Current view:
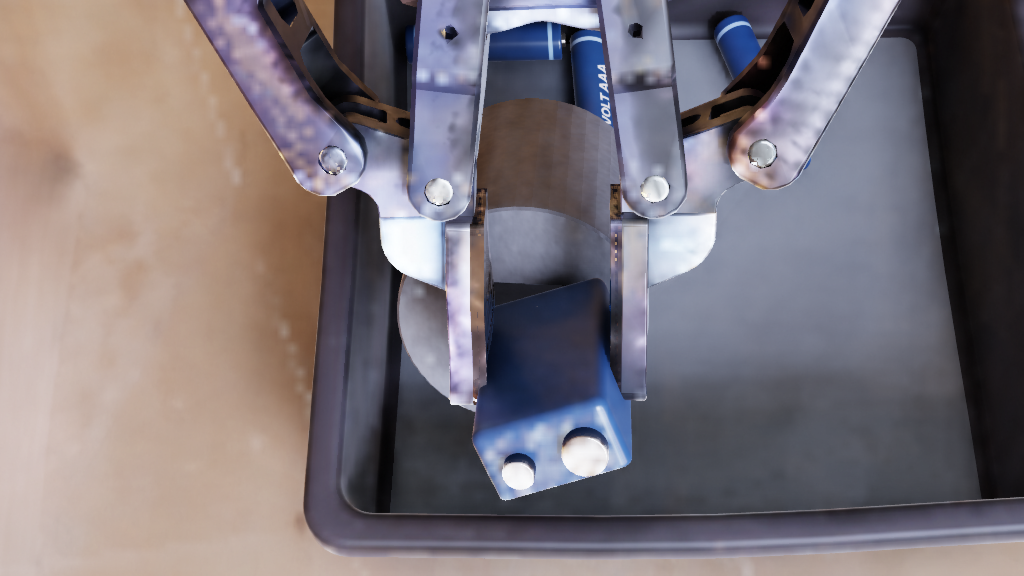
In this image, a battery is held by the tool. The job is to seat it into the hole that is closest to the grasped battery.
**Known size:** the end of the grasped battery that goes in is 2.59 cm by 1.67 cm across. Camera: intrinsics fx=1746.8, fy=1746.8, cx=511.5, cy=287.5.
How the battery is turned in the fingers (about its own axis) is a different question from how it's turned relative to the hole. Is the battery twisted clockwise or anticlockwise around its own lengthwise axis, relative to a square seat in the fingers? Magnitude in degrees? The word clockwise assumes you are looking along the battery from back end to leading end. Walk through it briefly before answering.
Across its leading end, its midline runs from (502,337) to (617,304)
Square in the fingers, that would run from (498,321) to (620,321)
So it's rolled about 18° anticlockwise
Answer: anticlockwise, 18 deg
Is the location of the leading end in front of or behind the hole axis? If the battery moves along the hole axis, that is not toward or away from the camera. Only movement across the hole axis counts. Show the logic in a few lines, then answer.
Leading end at (559,321), hole at (522,319)
Gap along the axis ≈ 4.5 mm
Pushed straight in, it lands at (560,309)
Its miss has a component of 13.6 px toward the viewer
Scale that way ≈ 4.15 px/mm
Offset = 13.6 / 4.15 = 3.3 mm
Answer: in front
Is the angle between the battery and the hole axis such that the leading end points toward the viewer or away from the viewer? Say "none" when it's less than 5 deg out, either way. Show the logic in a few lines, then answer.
If it were straight, the battery would be seen about 32° from end-on
It's seen about 31° from end-on
Its back end leans 32 - 31 = 1° toward the viewer, so its leading end points away from the viewer
Answer: none
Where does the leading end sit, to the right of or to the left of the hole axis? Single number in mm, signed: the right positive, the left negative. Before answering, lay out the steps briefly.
Leading end at (559,321), hole at (522,319)
Gap along the axis ≈ 4.5 mm
Pushed straight in, it lands at (560,309)
Its miss has a component of 36.7 px to the right
Scale that way ≈ 4.87 px/mm
Offset = 36.7 / 4.87 = 7.5 mm
Answer: 7.5
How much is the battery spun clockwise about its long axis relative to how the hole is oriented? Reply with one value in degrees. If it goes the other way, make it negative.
-20
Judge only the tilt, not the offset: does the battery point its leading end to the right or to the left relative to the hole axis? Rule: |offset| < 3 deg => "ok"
ok
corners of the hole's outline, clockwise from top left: (457,280), (587,284), (585,357), (458,353)
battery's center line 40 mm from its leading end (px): (553,434)
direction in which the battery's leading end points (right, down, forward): [0.05, -0.50, 0.86]
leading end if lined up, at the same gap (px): (521,331)
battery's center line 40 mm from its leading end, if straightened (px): (550,436)
